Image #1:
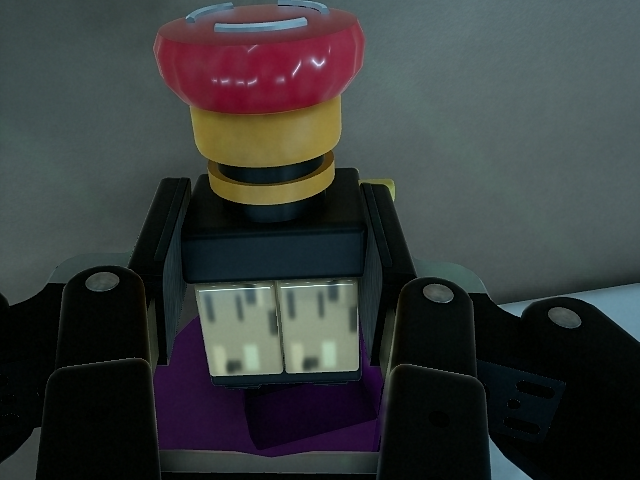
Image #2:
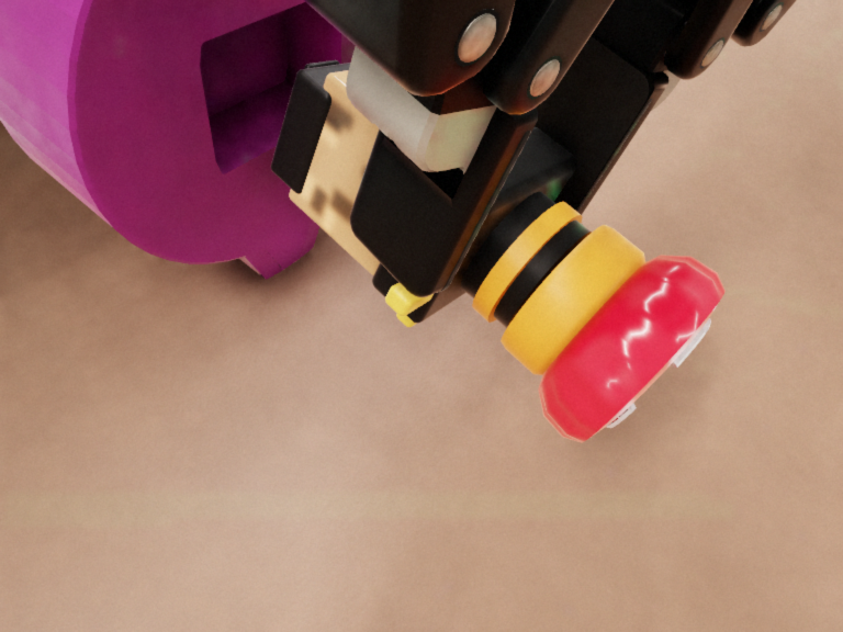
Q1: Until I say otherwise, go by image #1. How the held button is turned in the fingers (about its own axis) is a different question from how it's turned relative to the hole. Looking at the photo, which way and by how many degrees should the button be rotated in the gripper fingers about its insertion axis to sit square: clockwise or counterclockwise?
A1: counterclockwise, 3°

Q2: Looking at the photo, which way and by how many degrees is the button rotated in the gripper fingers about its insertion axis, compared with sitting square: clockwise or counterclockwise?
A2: clockwise, 3°

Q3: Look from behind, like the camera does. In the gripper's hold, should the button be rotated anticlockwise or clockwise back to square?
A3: It should be rotated anticlockwise by 3 degrees.

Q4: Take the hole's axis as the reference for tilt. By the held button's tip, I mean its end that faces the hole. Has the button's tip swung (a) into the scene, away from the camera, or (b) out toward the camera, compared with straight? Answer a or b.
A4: b

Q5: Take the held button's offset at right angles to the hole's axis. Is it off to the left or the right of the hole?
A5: left

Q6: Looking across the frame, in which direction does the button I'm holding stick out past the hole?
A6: To the left.

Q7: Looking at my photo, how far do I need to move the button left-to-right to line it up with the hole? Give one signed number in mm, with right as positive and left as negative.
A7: +5 mm

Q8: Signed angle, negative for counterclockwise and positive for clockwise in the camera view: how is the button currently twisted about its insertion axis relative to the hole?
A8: 15°
